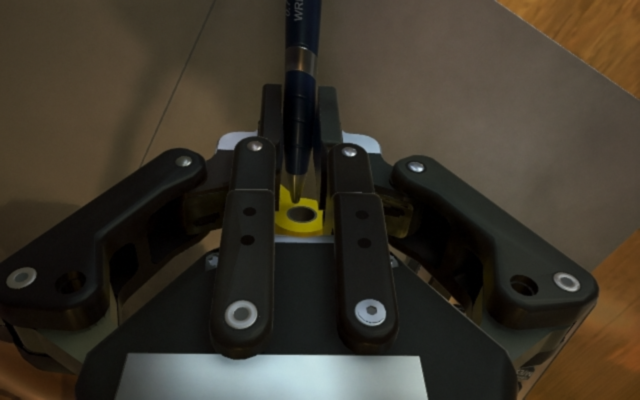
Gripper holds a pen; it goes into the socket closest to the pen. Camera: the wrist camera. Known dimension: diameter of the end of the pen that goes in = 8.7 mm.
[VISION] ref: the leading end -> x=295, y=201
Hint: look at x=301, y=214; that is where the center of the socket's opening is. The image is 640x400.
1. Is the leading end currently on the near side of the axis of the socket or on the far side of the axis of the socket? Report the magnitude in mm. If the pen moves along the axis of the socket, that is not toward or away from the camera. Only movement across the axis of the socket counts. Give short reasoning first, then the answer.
Leading end at x=295, y=201, socket at x=301, y=214
Gap along the axis ≈ 3.0 mm
Pushed straight in, it lands at x=295, y=208
Its miss has a component of 5.4 px to the far side
Scale that way ≈ 1.41 px/mm
Offset = 5.4 / 1.41 = 3.8 mm
=> far side, 3.8 mm
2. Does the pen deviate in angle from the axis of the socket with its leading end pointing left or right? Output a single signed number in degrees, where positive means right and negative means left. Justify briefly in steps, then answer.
Leading end at x=295, y=201
50 mm back along its center line: x=300, y=79
If it were straight, that would be at x=301, y=75
The difference has a component of 0.6 px left
At about 3.02 px/mm, that's 0.6 / 3.02 = 0.2 mm
Its tail end leans asin(0.2 / 50) = 0° that way
=> 0
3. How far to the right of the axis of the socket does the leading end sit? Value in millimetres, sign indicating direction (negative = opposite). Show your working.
Leading end at x=295, y=201, socket at x=301, y=214
Gap along the axis ≈ 3.0 mm
Pushed straight in, it lands at x=295, y=208
Its miss has a component of 7.2 px left
Scale that way ≈ 2.58 px/mm
Offset = 7.2 / 2.58 = 2.8 mm
=> -2.8
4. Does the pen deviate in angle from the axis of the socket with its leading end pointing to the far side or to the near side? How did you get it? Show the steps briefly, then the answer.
If it were straight, the pen would be seen about 58° from end-on
It's seen about 54° from end-on
Its tail end leans 58 - 54 = 4° to the near side, so its leading end points to the far side
=> far side
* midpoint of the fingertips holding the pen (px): x=298, y=111
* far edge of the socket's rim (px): x=302, y=207
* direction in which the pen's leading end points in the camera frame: [-0.06, 0.81, 0.59]
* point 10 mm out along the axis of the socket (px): x=303, y=191
